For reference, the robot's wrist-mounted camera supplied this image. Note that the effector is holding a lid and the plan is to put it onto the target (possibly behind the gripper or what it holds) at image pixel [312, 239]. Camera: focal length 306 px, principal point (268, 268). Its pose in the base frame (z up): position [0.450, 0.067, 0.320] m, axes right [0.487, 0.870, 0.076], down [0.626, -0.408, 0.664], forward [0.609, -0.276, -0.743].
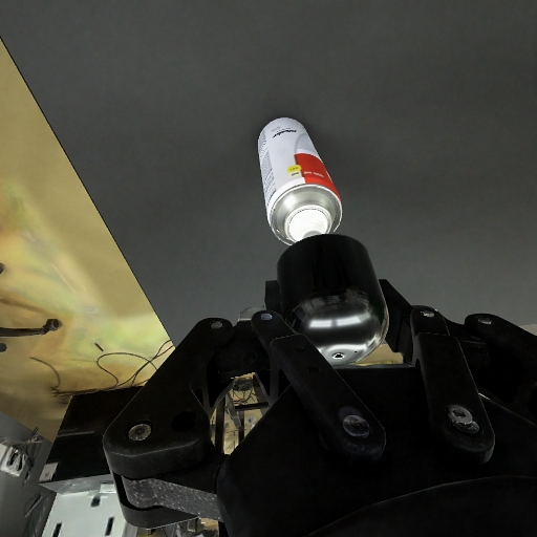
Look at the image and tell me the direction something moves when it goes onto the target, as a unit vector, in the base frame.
[0.00, 0.00, -1.00]
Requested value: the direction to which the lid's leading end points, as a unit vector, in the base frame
[-0.06, 0.10, -0.99]
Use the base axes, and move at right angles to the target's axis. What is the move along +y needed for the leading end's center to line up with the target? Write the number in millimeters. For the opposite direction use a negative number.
-0.5
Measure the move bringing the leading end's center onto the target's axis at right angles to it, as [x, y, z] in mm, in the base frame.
[0.0, -0.5, 0.0]
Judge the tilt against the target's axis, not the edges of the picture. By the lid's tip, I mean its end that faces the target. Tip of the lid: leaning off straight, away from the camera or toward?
Toward
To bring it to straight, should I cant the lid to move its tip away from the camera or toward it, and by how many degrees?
Tip away from the camera, 4°
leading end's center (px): (322, 268)
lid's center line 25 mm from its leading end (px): (329, 305)
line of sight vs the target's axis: 38 degrees
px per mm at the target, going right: 1.6
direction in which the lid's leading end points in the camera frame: [-0.02, -0.74, 0.68]
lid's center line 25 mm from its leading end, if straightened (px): (332, 302)
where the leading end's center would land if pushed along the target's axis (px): (313, 238)
